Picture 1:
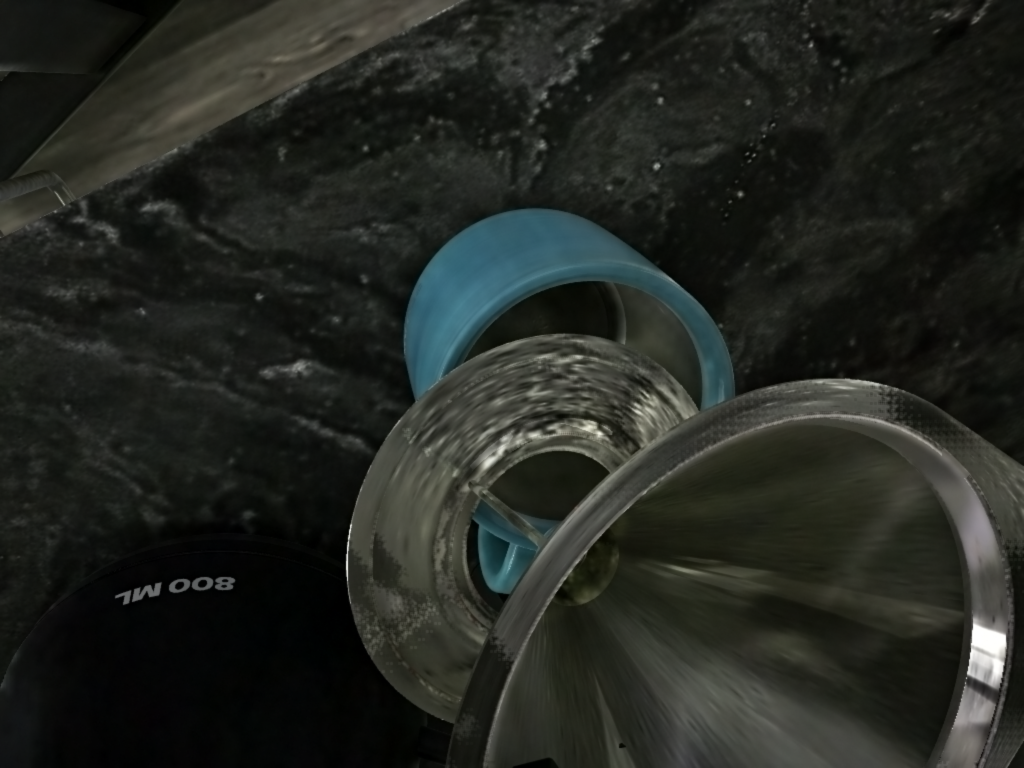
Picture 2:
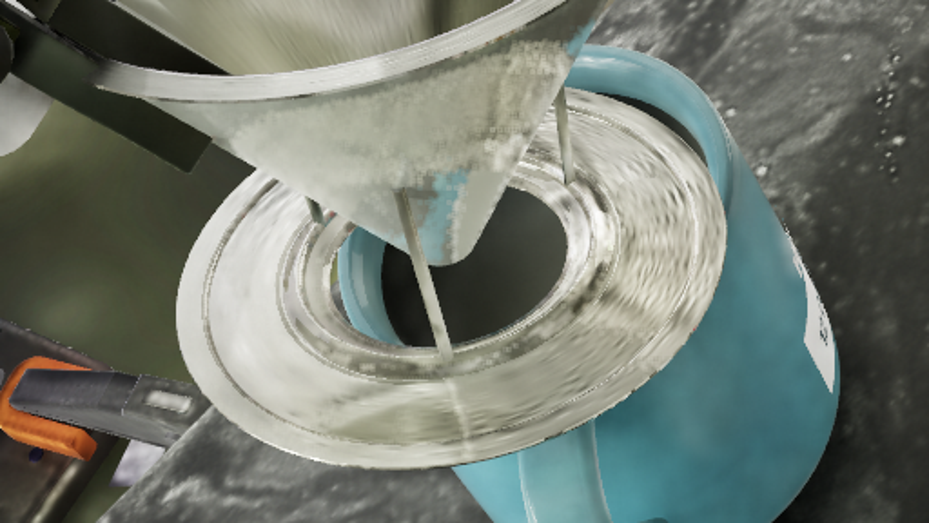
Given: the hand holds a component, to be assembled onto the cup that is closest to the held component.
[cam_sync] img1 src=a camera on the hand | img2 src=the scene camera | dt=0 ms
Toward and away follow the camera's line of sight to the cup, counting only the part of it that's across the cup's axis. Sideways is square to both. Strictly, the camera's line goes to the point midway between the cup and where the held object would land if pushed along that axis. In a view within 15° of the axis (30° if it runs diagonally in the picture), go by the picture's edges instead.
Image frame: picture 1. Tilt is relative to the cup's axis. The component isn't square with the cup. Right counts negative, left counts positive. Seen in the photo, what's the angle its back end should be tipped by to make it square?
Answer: 16.0°
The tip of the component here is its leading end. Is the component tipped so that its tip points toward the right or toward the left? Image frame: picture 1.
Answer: Its tip points toward the left.
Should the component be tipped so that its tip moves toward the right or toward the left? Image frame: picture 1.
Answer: Its tip should move toward the right.
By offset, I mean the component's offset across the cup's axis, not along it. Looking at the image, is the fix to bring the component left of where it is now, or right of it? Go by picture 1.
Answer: The fix is to bring it right.
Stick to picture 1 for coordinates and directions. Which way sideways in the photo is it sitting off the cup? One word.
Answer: left
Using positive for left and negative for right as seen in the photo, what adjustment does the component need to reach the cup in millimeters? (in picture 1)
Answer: -22.7 mm
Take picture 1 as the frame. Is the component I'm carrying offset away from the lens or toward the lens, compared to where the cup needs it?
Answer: It's offset away from the lens.
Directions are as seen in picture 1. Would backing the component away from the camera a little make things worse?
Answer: Yes
